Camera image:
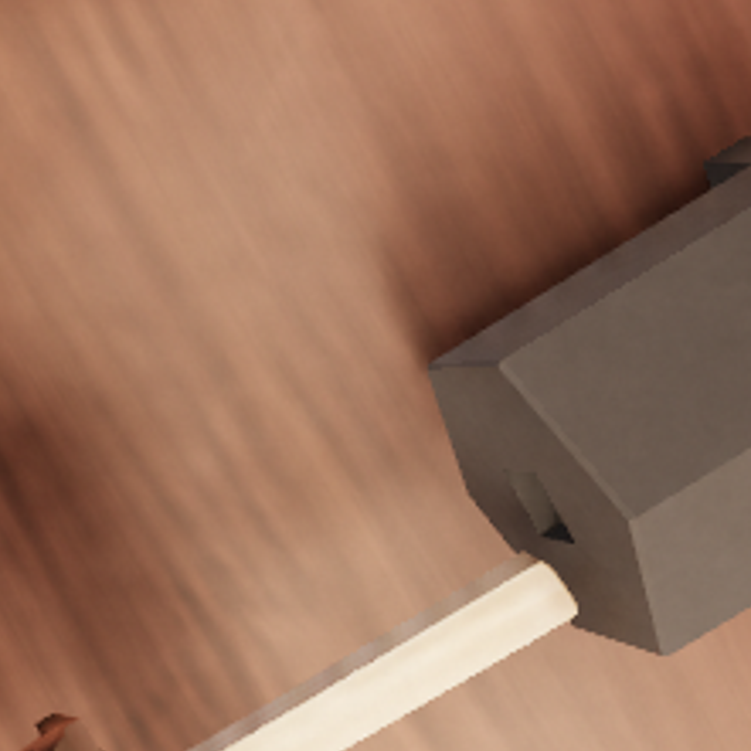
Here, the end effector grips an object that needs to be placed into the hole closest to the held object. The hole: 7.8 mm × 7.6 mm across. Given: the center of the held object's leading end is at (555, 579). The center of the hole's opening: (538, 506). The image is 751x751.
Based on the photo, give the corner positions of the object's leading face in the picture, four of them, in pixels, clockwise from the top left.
(528, 546), (549, 556), (583, 612), (561, 600)
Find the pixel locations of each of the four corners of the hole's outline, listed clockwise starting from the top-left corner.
(502, 469), (535, 473), (576, 544), (541, 536)
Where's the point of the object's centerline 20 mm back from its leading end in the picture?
(369, 689)
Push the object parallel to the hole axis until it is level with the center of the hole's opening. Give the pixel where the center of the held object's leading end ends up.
(580, 563)
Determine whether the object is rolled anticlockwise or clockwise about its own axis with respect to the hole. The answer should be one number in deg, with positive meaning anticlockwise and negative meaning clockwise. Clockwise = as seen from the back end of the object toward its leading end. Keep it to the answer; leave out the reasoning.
0
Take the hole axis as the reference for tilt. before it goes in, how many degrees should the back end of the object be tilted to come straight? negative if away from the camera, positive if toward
+6°
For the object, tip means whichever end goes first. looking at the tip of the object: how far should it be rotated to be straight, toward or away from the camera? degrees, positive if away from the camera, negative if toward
+6°
